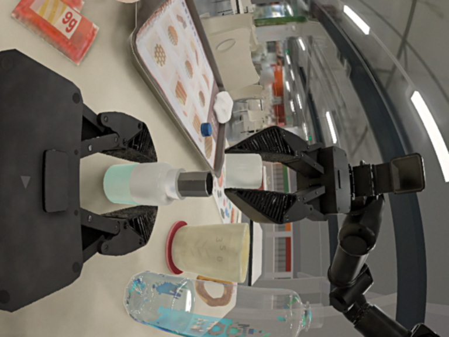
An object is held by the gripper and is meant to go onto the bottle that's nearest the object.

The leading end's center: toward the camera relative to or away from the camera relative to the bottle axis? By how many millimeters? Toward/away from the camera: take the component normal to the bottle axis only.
Unclear from this view: probably between 10 mm toward and 2 mm away. I'd look again from closer, or from another side.
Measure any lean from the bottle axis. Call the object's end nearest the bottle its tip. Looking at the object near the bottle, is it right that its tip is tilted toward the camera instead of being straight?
Yes
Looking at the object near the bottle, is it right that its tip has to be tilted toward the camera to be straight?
No
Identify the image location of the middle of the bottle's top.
(209, 183)
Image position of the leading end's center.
(226, 171)
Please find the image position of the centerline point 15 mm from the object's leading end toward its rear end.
(245, 171)
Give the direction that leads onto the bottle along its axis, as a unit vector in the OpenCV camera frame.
[-0.97, 0.04, 0.25]
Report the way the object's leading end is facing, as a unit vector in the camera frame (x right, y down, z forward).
[-1.00, 0.00, 0.03]
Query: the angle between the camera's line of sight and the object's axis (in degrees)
88.8
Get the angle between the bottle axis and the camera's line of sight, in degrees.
71.5
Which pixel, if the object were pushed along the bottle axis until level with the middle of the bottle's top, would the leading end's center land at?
(208, 171)
